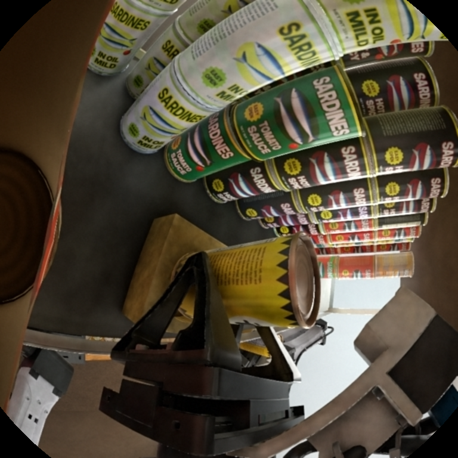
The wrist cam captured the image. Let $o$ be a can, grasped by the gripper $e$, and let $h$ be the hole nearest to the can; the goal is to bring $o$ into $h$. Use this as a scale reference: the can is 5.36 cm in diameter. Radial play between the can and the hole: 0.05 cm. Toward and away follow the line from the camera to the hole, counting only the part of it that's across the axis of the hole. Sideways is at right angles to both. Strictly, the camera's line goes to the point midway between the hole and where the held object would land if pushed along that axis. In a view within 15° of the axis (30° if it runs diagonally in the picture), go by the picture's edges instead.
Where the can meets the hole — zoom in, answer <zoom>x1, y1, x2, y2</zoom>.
<zoom>110, 170, 360, 420</zoom>
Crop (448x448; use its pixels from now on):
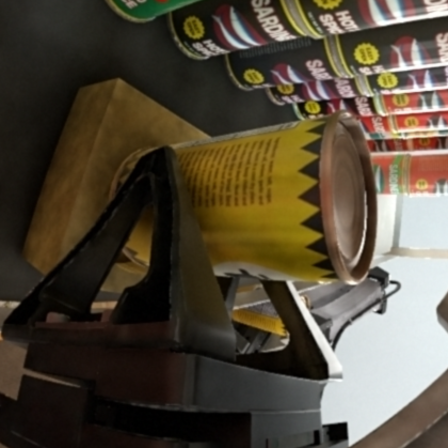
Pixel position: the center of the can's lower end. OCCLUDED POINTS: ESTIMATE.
(157, 207)
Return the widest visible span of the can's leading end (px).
121 px
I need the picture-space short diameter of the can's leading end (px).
89 px
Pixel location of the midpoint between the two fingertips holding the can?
(207, 195)
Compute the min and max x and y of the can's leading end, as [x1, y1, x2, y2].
[107, 147, 197, 267]
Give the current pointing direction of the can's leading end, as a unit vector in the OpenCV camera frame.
[-0.79, 0.20, 0.58]
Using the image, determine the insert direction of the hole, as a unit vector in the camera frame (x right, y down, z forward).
[-0.76, 0.08, 0.65]
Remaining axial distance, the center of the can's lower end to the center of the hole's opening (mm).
9.3 mm
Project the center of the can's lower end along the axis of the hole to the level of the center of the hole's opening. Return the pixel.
(144, 205)
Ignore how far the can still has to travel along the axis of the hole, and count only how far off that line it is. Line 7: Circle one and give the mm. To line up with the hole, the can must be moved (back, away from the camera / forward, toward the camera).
Back, away from the camera, 4.0 mm
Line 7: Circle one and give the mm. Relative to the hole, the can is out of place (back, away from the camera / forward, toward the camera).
Forward, toward the camera, 4.0 mm
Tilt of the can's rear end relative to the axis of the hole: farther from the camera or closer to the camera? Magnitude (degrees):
farther, 1°
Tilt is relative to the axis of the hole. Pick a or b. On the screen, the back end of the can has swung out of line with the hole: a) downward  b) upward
b
